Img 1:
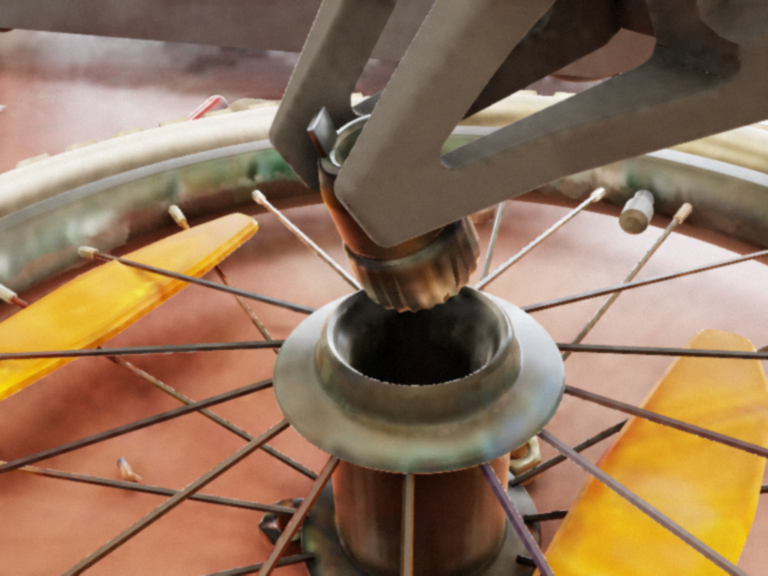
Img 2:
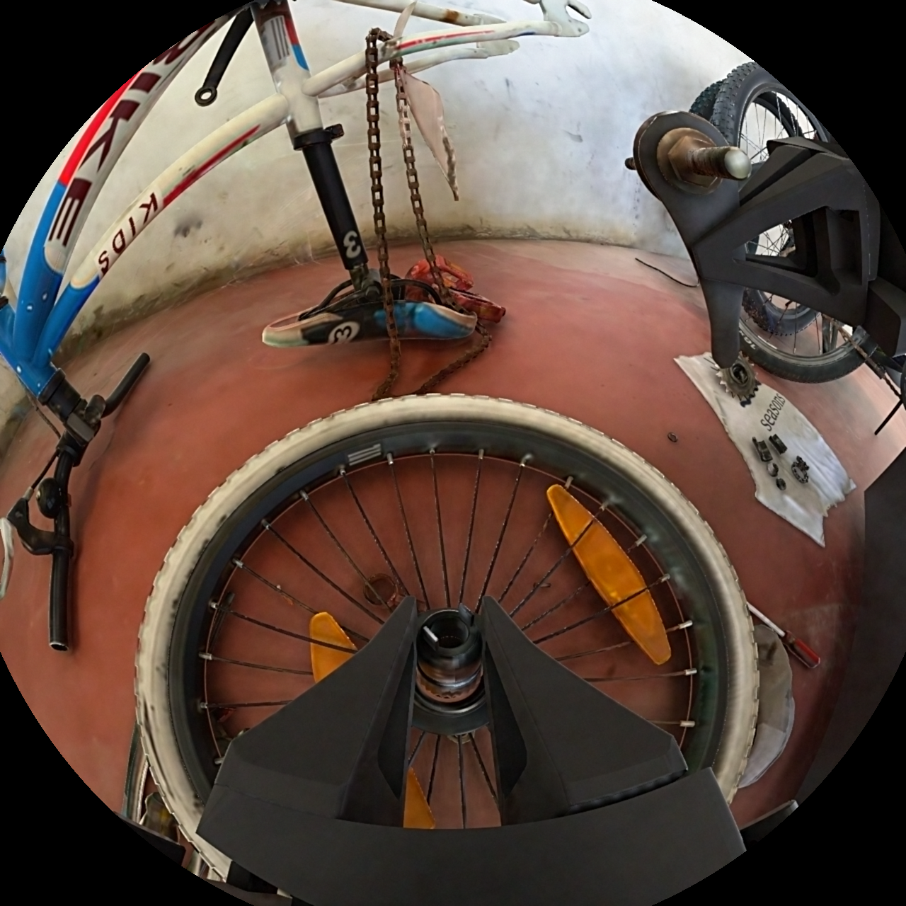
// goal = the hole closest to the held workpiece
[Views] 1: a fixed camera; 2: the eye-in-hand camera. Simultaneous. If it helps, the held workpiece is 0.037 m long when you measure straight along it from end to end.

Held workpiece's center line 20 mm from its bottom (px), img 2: (449, 648)

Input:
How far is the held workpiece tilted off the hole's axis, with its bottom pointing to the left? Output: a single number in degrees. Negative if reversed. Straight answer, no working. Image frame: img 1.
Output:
-17
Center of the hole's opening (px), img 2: (448, 669)
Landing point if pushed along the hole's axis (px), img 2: (449, 674)
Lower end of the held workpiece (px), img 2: (449, 672)
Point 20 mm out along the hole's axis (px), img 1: (415, 239)
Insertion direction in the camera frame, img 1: [0.04, 0.83, 0.55]
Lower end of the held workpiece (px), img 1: (423, 269)
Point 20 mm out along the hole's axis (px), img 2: (449, 666)
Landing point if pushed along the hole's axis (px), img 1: (424, 323)
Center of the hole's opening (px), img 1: (416, 326)
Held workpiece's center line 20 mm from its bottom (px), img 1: (388, 192)

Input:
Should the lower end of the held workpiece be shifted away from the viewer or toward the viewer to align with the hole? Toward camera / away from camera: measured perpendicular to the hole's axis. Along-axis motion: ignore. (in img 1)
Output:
Toward

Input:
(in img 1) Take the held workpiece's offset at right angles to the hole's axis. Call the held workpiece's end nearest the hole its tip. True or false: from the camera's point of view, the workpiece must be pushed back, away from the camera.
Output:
False

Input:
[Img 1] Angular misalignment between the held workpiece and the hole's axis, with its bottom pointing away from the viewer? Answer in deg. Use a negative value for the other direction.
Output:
13

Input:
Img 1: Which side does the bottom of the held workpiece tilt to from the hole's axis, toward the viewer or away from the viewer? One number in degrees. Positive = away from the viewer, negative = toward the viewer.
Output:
13

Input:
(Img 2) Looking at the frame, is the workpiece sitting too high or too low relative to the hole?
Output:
Too low

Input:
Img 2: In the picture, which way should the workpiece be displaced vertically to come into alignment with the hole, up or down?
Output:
Up

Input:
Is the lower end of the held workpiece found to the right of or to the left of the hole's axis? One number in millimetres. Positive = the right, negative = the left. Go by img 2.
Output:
0.3
